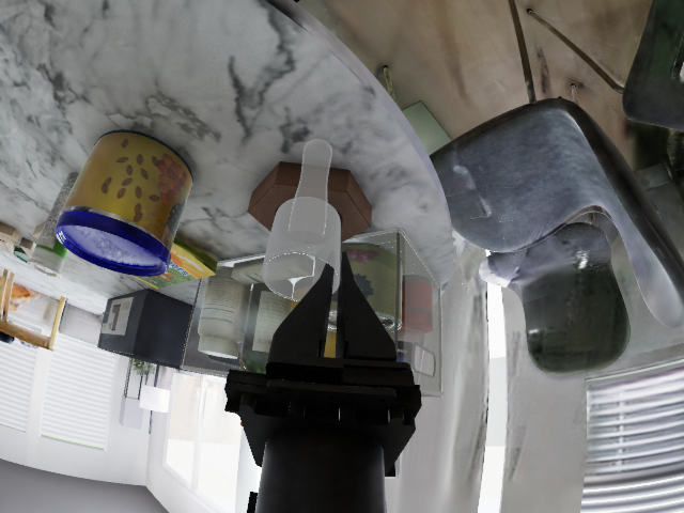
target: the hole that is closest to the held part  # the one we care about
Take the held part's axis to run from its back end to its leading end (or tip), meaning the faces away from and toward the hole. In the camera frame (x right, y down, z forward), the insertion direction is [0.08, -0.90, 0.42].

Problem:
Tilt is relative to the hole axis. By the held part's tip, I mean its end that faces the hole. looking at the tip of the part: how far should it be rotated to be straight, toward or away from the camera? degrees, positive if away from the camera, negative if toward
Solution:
-16°
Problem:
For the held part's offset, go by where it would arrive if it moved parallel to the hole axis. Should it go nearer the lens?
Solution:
No
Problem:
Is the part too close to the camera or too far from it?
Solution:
Too close
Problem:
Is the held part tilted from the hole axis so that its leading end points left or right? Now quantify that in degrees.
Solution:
0°
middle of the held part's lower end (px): [307, 220]
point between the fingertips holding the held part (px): [338, 259]
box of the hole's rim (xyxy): [274, 199, 343, 236]
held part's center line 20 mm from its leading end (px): [304, 243]
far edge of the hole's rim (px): [306, 235]
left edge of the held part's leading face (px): [275, 216]
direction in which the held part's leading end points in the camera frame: [0.03, -0.76, 0.64]
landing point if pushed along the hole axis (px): [309, 209]
